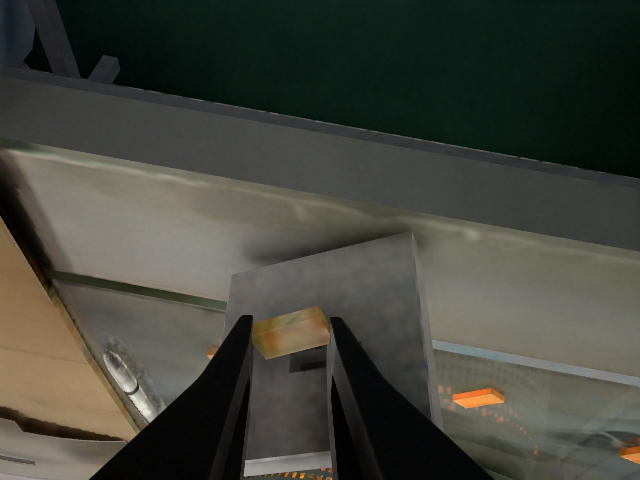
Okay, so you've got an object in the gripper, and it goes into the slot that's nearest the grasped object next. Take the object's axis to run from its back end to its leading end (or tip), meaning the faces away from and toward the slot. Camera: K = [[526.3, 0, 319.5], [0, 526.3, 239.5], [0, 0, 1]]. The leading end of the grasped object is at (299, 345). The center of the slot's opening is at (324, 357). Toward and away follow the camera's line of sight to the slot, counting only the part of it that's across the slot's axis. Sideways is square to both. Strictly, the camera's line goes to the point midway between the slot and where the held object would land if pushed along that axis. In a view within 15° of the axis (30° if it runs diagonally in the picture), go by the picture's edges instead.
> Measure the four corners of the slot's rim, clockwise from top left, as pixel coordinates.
(290, 354), (361, 341), (362, 361), (289, 373)

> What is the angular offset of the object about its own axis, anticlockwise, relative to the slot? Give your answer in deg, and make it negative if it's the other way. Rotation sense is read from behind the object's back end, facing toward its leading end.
7

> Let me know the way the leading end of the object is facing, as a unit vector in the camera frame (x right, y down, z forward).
[0.33, 0.64, 0.69]

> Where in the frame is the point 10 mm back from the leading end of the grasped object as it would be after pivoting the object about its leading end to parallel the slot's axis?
(283, 327)

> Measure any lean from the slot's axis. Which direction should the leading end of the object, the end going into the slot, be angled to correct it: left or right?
right

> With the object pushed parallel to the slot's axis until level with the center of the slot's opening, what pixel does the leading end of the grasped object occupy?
(317, 364)

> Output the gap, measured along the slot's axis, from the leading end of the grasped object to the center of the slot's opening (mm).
12.0 mm

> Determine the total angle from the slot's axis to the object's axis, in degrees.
5°
